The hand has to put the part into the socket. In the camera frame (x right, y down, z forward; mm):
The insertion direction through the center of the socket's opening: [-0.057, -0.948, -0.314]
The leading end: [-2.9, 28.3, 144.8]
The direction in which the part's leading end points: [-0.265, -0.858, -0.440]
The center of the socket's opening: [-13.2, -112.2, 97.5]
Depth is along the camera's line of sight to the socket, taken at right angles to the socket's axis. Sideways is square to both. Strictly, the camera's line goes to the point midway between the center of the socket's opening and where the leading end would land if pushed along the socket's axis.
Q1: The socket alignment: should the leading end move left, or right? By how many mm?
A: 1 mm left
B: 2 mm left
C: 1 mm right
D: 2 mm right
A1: B

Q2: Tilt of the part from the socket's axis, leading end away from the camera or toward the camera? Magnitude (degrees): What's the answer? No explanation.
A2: 8 degrees toward

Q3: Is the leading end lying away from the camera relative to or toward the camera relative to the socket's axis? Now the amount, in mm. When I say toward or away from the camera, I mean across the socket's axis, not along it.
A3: 1 mm away

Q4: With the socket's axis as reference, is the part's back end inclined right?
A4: Yes
